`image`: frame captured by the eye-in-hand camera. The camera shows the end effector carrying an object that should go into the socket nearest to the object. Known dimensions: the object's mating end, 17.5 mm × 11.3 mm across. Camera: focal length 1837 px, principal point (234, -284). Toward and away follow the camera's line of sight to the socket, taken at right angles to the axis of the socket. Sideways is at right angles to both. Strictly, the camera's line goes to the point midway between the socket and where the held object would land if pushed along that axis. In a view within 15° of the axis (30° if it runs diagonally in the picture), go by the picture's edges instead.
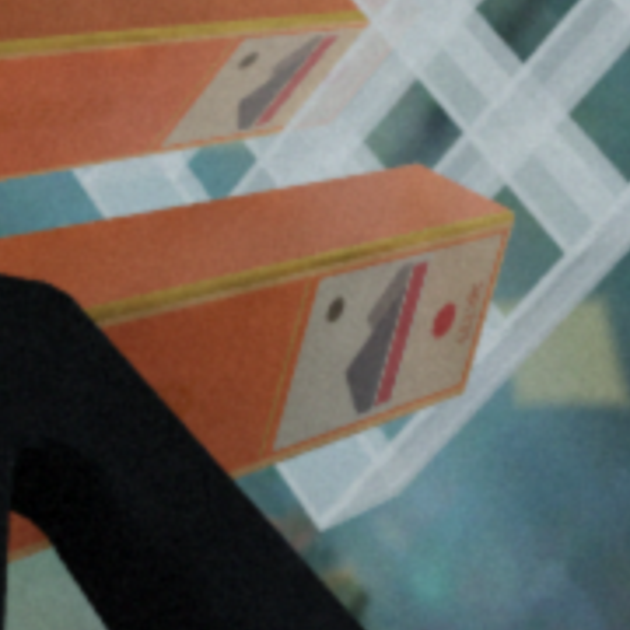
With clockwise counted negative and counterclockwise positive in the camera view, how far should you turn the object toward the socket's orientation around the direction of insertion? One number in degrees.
-25.3°
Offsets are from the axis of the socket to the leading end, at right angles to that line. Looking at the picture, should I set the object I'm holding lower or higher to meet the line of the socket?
higher
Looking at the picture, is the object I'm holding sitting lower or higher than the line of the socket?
lower
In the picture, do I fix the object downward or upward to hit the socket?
Fix it upward in the picture.
